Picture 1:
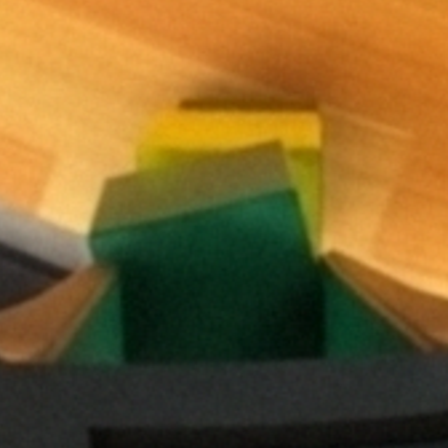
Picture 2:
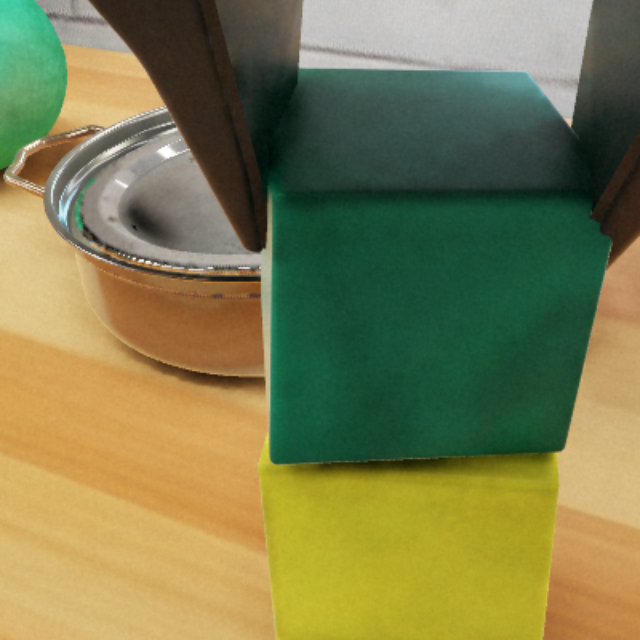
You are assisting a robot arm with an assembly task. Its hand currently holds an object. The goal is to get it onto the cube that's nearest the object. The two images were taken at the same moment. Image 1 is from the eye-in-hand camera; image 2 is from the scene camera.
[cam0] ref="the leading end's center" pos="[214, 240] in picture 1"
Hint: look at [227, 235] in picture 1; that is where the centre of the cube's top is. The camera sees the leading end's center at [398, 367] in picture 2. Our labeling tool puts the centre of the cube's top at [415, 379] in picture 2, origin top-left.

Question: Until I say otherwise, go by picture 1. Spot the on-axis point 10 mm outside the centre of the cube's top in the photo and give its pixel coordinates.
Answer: [222, 256]

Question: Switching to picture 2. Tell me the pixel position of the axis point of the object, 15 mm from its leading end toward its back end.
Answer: [409, 249]

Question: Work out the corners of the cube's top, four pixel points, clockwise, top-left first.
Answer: [305, 299], [545, 308], [562, 485], [253, 466]

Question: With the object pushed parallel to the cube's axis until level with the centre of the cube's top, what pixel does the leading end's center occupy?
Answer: [398, 379]

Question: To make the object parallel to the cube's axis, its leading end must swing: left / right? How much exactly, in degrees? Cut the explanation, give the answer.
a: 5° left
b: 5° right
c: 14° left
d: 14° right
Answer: b

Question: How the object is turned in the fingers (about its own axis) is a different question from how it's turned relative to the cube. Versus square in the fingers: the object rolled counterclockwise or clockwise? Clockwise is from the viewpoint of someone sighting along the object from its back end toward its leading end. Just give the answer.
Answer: counterclockwise

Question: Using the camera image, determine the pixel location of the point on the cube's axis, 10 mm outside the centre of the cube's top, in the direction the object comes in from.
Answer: [415, 303]

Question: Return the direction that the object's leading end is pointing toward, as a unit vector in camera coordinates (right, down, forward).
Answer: [-0.06, 0.86, 0.51]

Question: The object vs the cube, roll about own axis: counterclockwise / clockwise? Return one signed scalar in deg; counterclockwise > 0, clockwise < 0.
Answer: 14

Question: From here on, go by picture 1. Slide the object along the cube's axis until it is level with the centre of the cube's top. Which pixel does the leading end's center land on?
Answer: [215, 236]

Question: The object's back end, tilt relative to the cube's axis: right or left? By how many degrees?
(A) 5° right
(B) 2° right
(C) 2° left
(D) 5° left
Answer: A

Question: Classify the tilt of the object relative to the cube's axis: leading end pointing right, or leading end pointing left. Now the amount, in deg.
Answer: 5° left
